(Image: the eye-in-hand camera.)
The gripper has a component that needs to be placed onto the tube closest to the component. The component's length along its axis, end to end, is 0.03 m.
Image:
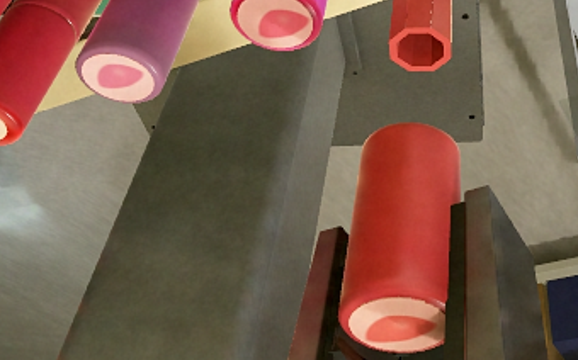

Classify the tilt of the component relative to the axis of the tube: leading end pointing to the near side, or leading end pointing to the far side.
Far side
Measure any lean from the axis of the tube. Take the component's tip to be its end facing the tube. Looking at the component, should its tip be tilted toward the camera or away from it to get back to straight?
toward
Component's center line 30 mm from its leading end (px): (399, 324)
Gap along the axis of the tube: 25 mm
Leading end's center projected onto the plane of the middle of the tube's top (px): (417, 51)
